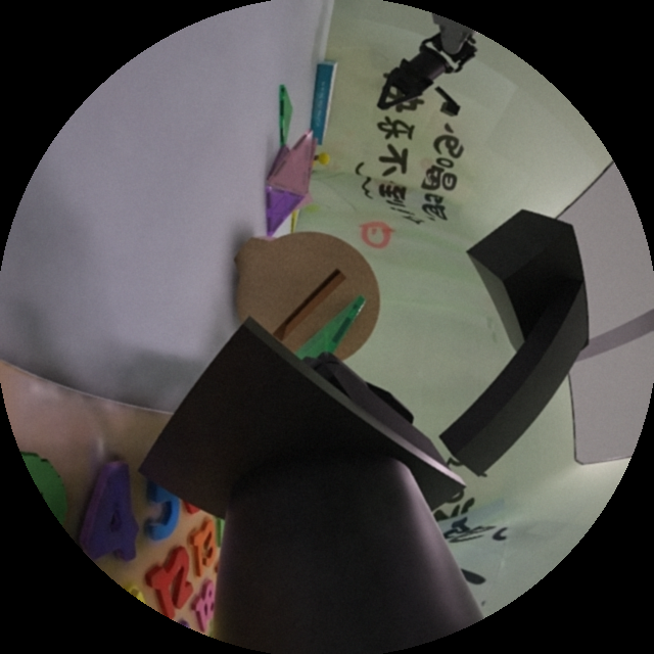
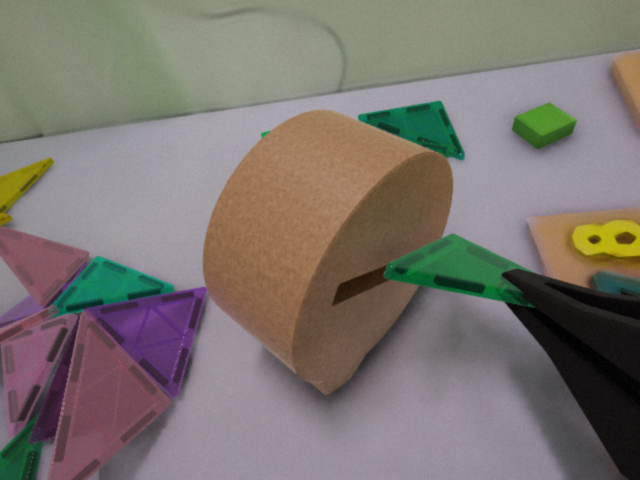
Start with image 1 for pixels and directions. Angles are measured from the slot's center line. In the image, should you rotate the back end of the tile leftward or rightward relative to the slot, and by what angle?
Rightward, 2°
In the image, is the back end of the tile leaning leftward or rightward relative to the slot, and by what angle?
Leftward, 2°
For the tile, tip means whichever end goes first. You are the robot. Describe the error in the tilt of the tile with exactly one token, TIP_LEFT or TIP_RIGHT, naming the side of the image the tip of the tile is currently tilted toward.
TIP_RIGHT
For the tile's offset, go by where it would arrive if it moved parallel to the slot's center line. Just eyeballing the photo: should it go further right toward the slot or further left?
It should go further left.
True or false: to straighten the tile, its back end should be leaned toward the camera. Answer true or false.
true
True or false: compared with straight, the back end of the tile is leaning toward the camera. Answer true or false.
false
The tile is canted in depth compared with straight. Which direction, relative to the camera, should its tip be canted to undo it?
Away from the camera
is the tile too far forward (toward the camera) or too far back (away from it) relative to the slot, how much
too far back, 11.8 mm
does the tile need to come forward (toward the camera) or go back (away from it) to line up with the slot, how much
forward, 11.8 mm
